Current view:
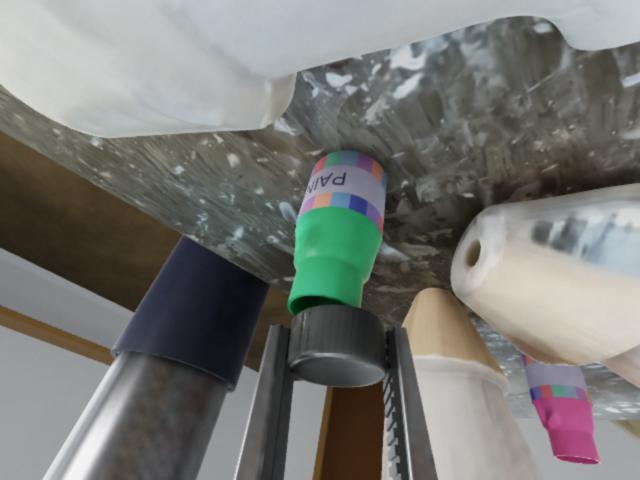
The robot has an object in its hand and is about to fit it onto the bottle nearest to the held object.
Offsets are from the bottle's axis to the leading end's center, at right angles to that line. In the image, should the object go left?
Yes
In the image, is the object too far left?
No
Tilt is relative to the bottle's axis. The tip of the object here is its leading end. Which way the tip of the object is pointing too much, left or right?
It points too much to the left.
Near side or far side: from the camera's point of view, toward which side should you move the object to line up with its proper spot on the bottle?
Near side
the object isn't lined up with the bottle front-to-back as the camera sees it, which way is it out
back, away from the camera
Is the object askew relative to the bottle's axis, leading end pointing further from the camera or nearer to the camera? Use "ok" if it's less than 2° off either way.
ok
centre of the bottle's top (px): (322, 312)
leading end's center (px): (338, 326)
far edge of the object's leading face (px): (334, 344)
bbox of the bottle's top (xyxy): [287, 293, 359, 328]
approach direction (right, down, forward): [0.18, -0.76, 0.62]
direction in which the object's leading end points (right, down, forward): [0.07, -0.76, 0.64]
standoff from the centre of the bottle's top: 2.8 mm
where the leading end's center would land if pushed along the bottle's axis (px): (339, 319)
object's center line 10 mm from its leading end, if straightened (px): (334, 352)
